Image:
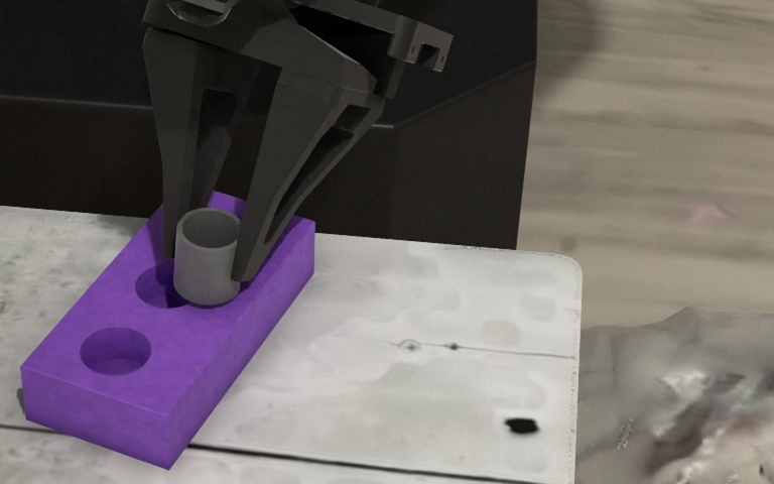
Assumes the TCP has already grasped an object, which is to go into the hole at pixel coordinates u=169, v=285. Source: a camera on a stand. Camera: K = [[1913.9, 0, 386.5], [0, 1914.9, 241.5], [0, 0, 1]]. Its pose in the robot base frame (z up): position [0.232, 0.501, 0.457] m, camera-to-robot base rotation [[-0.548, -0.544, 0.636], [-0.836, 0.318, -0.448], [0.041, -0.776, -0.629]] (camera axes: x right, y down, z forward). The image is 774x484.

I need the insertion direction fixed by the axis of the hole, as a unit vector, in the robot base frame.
[0.00, 0.00, -1.00]
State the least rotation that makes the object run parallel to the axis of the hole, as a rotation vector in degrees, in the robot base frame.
[-3, 3, 0]
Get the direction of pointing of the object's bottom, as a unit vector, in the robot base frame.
[0.06, 0.05, -1.00]
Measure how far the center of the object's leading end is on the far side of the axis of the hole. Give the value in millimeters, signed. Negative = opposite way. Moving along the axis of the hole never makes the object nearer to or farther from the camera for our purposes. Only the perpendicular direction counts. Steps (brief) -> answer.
Bottom at (206,282), hole at (169,285)
Gap along the axis ≈ 3.2 mm
Pushed straight in, it lands at (207,289)
Its miss has a component of 5.0 px towards the camera
Scale that way ≈ 1.87 px/mm
Offset = 5.0 / 1.87 = 2.7 mm
So: -2.7
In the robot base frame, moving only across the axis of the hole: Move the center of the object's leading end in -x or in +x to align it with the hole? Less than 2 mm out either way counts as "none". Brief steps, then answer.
Move right ≈ -13.0 mm, along [-0.46, -0.89, 0.00]
Move away from the camera ≈ 2.7 mm, along [0.89, -0.46, 0.00]
x: -13.0 × -0.46 + 2.7 × 0.89 = 8.4 mm
So: +x
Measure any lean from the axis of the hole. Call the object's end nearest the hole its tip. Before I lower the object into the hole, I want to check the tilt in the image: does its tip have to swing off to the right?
Yes
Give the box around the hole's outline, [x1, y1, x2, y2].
[135, 264, 203, 308]
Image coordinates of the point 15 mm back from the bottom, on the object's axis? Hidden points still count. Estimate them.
(209,249)
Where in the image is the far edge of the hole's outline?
(168,263)
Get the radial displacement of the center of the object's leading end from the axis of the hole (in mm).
13.2
